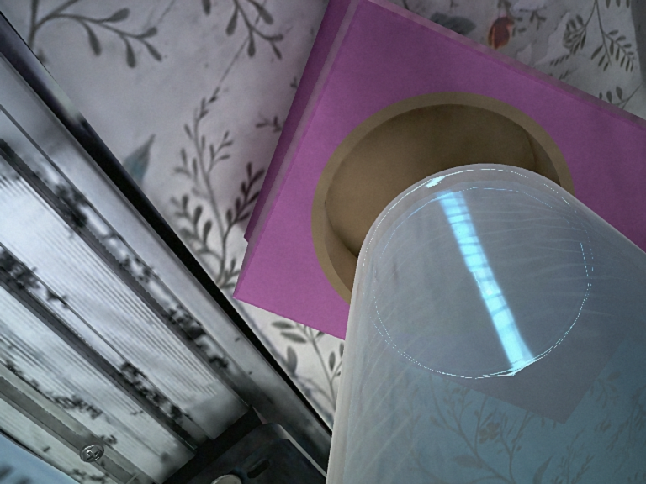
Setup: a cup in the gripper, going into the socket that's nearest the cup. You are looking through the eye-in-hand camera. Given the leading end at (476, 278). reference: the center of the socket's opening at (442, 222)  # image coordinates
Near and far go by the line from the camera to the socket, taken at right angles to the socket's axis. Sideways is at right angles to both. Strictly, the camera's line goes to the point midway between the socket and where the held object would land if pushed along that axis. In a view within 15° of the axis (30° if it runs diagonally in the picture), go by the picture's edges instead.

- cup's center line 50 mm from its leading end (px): (516, 380)
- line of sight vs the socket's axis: 23°
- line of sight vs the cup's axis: 27°
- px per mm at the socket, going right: 3.3
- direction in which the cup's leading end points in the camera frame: [0.03, -0.38, 0.92]
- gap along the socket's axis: 26 mm
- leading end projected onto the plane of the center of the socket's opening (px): (460, 241)
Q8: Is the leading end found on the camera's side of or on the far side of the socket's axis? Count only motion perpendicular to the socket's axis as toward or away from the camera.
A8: far side
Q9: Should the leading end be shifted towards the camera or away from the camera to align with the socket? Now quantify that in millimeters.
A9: towards, 8 mm
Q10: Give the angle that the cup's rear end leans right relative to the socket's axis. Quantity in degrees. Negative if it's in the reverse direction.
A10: 0
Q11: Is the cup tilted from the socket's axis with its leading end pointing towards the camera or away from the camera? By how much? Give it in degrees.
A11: away, 1°
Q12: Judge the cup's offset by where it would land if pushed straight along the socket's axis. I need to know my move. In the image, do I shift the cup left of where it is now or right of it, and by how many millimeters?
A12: Left of it, 3 mm
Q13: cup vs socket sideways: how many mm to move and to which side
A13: 3 mm, left
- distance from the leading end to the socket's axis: 9 mm
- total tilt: 1°
